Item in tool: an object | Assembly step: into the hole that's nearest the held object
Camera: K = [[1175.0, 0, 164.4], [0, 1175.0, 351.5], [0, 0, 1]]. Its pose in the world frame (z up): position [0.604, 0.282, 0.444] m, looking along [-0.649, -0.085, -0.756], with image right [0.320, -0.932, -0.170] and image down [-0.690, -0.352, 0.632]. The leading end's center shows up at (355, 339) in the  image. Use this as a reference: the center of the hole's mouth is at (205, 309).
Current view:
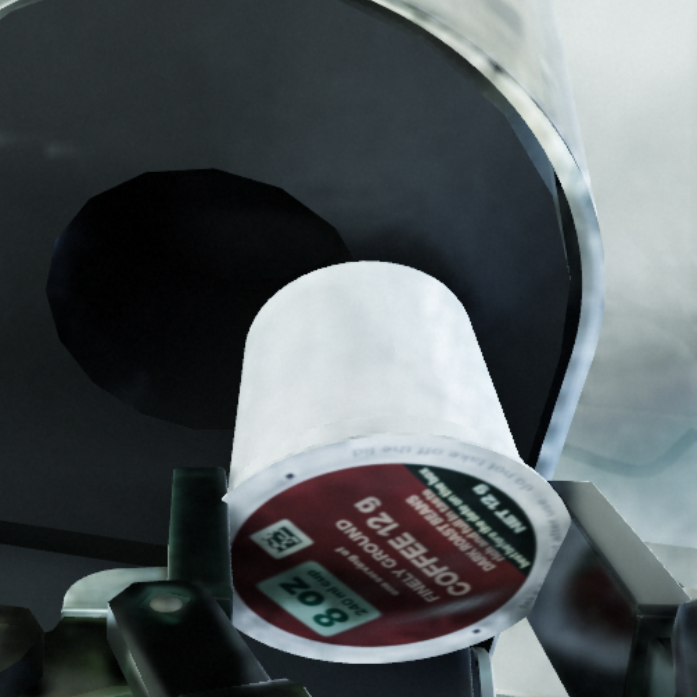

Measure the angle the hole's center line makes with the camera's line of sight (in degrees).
38°
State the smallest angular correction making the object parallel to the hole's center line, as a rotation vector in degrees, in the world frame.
[-8, 1, 0]
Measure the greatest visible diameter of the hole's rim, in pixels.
325 px
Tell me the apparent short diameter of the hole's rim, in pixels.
255 px
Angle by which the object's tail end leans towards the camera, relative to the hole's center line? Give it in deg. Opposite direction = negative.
-3
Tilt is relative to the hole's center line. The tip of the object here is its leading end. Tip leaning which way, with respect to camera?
Toward the camera.
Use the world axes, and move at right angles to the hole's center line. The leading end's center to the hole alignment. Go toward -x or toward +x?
-x
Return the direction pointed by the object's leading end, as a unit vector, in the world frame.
[0.01, 0.14, -0.99]
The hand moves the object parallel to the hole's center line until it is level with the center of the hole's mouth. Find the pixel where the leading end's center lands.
(357, 319)
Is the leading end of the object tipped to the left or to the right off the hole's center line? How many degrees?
Left, 7°
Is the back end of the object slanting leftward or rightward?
It slants rightward.
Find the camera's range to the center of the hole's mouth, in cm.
20.1 cm
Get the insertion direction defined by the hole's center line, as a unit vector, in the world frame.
[0.00, 0.00, -1.00]
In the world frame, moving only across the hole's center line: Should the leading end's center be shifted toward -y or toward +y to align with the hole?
+y
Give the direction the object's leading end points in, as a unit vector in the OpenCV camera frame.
[0.04, -0.68, 0.73]
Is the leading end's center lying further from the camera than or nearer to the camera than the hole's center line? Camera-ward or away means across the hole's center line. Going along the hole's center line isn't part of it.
Nearer
